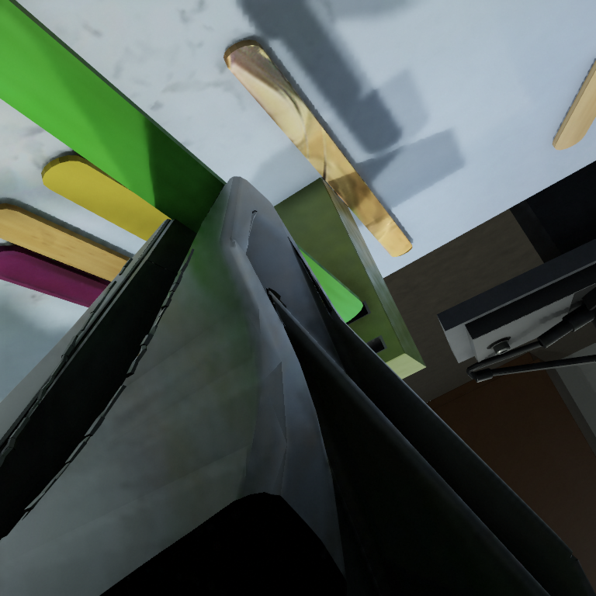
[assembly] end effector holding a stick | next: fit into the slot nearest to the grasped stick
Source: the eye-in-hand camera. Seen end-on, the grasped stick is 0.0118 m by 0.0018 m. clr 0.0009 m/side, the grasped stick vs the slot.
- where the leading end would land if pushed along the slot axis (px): [354, 321]

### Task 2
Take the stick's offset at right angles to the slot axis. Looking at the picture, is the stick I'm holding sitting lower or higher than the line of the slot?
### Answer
lower
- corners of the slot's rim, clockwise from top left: [321, 325], [363, 302], [368, 313], [326, 336]

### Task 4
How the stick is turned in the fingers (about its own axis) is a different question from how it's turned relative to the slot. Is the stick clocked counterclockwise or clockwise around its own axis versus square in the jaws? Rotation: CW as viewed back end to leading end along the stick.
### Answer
counterclockwise
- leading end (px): [348, 317]

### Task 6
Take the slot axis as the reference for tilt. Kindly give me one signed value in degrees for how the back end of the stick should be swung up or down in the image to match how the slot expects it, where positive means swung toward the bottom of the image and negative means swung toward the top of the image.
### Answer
+4°

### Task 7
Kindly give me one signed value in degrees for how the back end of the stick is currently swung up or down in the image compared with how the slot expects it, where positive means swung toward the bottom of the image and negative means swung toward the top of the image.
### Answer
-4°

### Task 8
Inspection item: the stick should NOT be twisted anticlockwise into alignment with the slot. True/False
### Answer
True
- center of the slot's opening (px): [344, 319]
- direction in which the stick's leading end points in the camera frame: [0.44, 0.32, 0.84]

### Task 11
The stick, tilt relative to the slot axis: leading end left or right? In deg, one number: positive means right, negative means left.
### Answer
1

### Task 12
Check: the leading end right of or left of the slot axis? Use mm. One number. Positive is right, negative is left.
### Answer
2.8

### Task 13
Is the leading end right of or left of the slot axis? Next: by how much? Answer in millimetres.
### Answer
right, 2.8 mm
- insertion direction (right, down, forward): [0.43, 0.26, 0.87]
